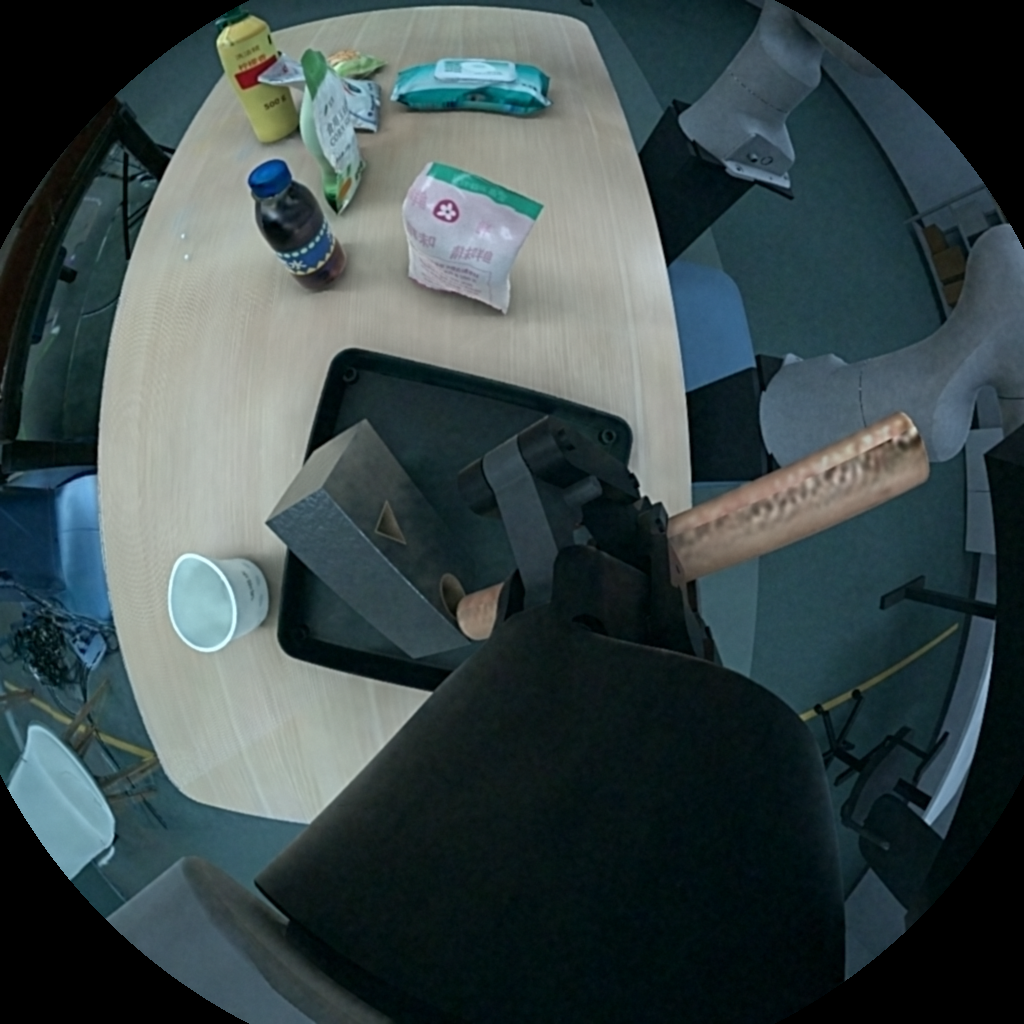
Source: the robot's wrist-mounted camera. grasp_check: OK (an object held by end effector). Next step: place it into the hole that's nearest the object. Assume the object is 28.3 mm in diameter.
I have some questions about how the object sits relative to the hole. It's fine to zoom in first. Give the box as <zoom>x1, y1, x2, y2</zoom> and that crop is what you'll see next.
<zoom>360, 530, 510, 680</zoom>
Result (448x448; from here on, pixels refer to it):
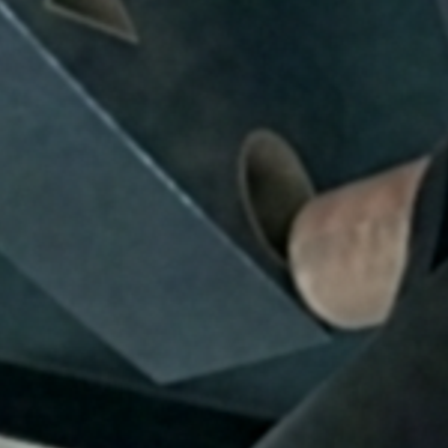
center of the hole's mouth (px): [281, 200]
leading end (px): [340, 261]
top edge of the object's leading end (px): [319, 195]
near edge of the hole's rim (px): [250, 208]
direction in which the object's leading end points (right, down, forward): [-0.71, 0.37, 0.59]
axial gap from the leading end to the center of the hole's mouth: 15 mm
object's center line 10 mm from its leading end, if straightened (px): [383, 248]
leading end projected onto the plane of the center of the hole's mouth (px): [278, 279]
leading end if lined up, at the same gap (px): [341, 181]
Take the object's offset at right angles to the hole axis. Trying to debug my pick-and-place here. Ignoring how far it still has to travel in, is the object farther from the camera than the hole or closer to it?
Closer
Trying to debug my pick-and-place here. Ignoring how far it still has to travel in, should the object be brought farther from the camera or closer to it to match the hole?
Farther
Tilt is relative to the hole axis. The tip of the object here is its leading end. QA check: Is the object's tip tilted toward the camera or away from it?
The tip is tilted 21.9° away from the camera.
